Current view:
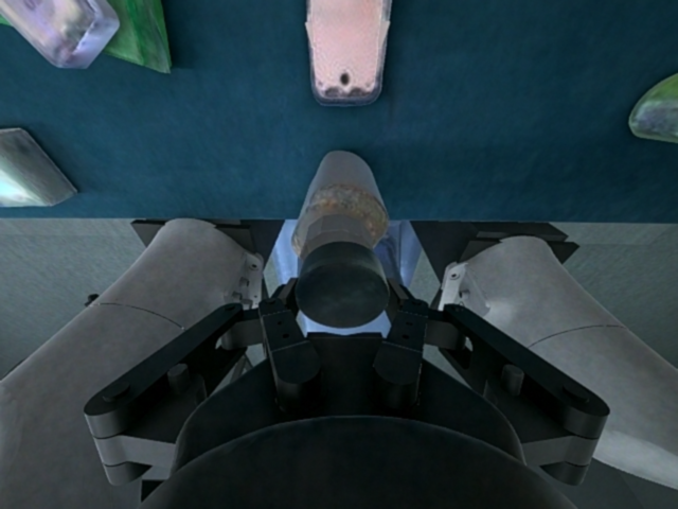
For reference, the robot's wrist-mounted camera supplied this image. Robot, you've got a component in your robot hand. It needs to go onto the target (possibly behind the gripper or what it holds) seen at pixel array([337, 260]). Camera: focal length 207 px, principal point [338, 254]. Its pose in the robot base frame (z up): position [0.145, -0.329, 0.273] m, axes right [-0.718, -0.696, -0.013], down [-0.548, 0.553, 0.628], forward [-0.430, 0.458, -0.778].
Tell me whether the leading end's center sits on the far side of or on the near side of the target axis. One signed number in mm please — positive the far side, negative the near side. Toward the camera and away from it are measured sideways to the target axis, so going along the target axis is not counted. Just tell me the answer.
10.0

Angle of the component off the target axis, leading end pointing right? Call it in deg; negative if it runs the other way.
0

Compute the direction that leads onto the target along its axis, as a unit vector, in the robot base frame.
[0.00, 0.00, -1.00]

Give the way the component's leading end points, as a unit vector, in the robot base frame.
[-0.05, 0.06, -1.00]

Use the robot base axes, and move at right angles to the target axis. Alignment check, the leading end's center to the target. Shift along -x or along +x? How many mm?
9.5 mm +x

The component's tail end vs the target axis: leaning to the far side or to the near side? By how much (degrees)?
4 degrees to the near side

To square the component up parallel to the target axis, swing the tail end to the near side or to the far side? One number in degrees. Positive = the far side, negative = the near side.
4
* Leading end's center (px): [342, 276]
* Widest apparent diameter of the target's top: 74 px
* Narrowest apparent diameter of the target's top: 56 px
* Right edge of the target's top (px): [374, 260]
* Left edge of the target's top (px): [300, 259]
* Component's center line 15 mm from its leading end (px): [342, 290]
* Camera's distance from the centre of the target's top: 15.3 cm
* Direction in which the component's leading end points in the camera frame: [0.01, -0.57, 0.82]
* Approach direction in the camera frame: [0.01, -0.63, 0.78]
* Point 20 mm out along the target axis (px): [336, 279]
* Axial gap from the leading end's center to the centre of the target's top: 6.4 mm
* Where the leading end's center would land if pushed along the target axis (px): [342, 270]
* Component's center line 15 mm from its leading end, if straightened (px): [342, 291]
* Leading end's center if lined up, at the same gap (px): [337, 266]
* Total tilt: 4 degrees
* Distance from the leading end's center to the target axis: 10.6 mm
